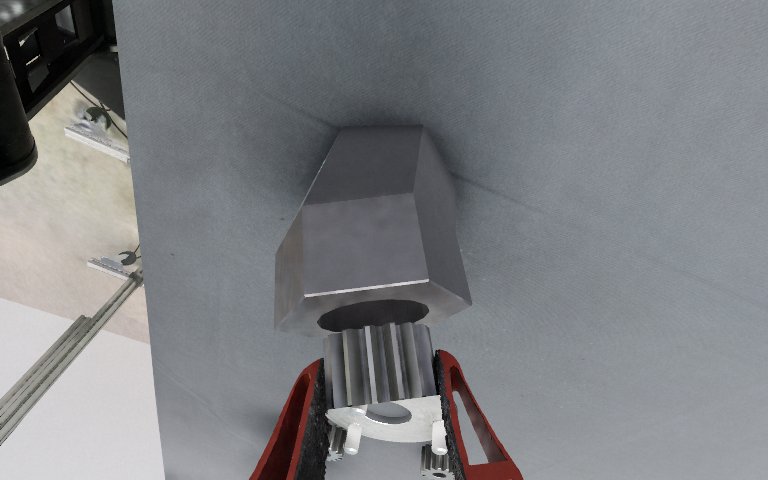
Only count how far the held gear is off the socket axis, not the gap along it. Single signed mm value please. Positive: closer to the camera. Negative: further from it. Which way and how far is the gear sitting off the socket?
-6.8

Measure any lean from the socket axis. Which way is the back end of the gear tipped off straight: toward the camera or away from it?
The back end is tipped away from the camera.
